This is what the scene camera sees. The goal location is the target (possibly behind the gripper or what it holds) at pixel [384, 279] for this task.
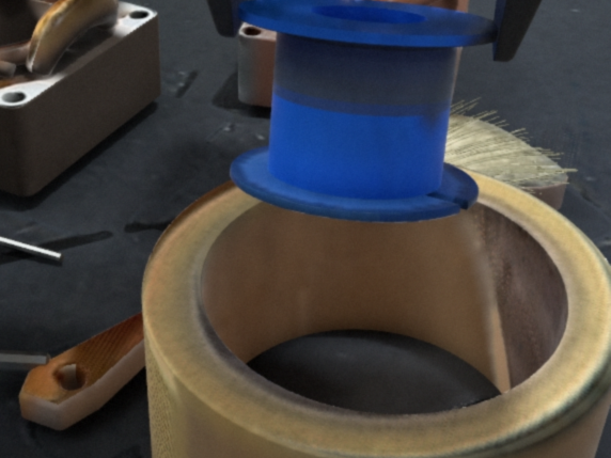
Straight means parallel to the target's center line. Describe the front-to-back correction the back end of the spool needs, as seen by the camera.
Leaning toward the camera
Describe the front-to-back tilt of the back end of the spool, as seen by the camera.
Leaning away from the camera
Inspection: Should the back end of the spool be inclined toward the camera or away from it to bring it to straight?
The back end should be inclined 17° toward the camera.
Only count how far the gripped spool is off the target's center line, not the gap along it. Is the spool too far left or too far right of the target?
left
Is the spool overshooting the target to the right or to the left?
left
